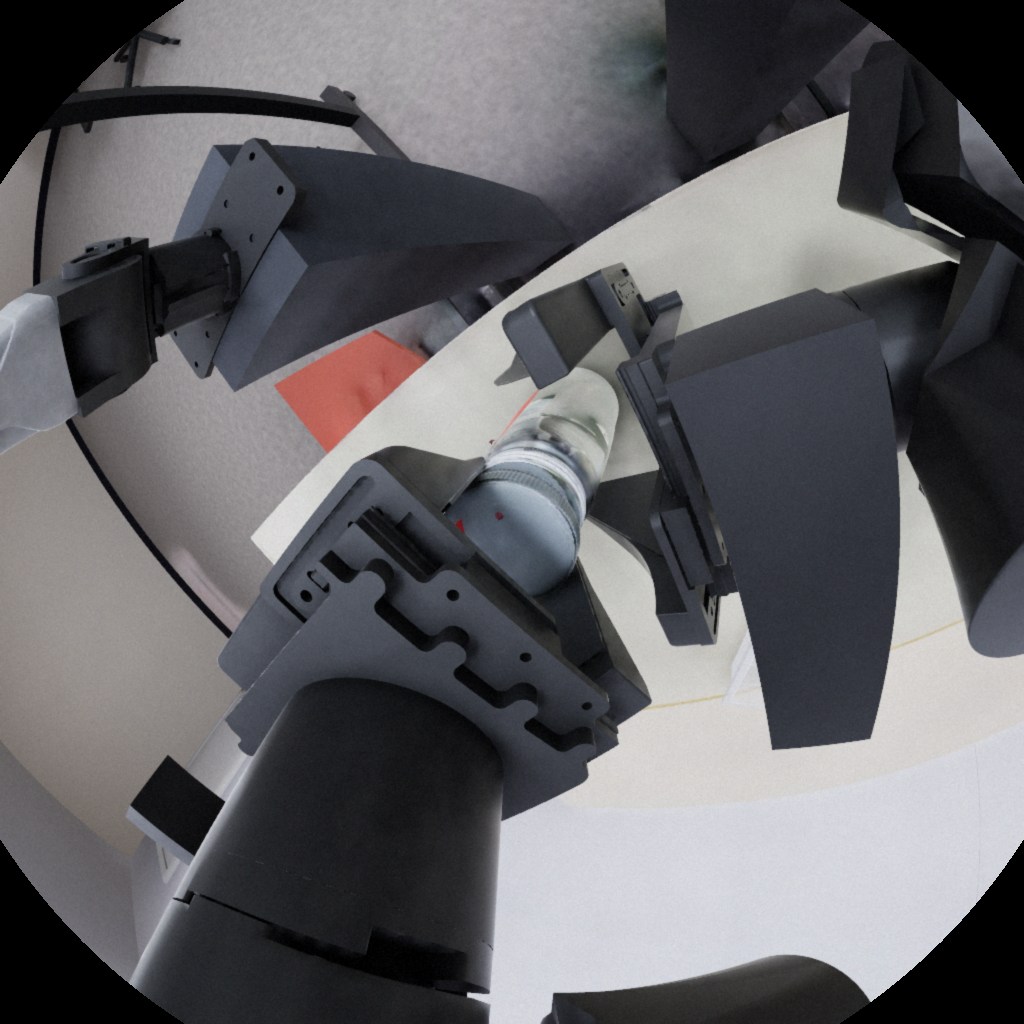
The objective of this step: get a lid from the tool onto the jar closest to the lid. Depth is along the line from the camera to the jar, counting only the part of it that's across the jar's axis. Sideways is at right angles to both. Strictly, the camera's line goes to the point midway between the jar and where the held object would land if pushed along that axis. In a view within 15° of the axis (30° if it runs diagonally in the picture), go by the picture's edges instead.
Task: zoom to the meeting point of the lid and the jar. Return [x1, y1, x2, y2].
[400, 380, 600, 580]
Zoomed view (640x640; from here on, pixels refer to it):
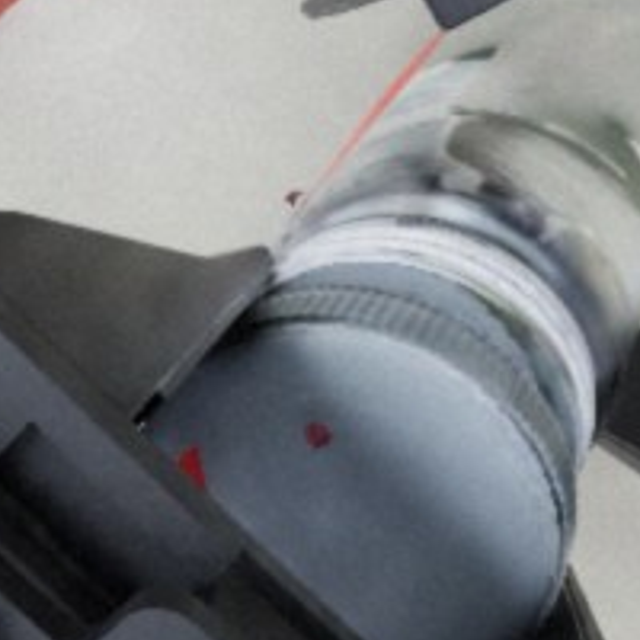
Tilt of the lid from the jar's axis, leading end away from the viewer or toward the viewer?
away
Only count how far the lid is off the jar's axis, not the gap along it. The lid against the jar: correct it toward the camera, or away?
toward the camera
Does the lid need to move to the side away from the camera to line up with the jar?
No
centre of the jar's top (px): (397, 418)
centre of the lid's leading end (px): (362, 484)
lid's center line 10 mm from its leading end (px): (339, 527)
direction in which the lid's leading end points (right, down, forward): [0.27, -0.45, 0.85]
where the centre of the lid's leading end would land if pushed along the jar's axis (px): (379, 451)
